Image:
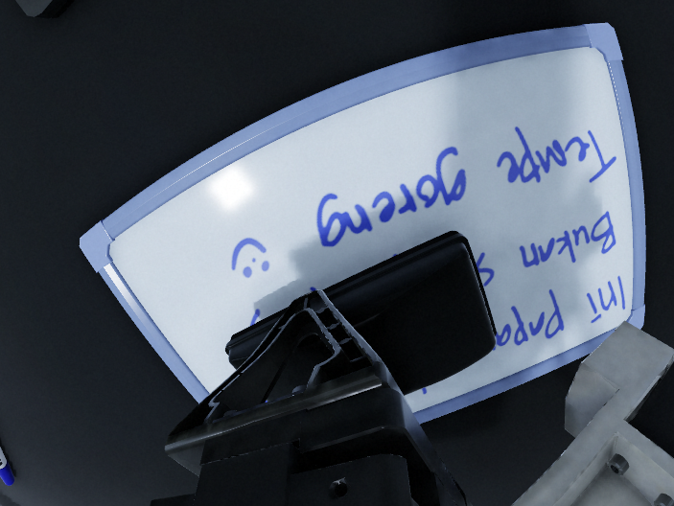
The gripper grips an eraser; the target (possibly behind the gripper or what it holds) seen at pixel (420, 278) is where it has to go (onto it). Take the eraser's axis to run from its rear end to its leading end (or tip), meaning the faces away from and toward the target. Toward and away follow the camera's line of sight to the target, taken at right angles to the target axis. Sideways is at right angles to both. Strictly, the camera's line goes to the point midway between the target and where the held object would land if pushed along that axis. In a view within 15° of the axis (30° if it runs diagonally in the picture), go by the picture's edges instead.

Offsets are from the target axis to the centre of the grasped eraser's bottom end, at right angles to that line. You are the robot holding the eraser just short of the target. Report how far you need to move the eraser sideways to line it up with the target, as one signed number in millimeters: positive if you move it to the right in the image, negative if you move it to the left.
+34.1 mm

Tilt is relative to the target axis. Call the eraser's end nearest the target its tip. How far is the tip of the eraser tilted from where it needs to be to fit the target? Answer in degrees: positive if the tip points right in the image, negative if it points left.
+2°

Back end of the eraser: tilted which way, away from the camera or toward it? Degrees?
Away from the camera, 6°

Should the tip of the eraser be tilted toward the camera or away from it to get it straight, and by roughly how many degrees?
Away from the camera, 6°

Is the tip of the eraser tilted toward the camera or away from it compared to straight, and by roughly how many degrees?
Toward the camera, 6°

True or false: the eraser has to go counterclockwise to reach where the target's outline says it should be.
False.

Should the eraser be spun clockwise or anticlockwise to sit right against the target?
clockwise

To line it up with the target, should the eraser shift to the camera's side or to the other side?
the camera's side
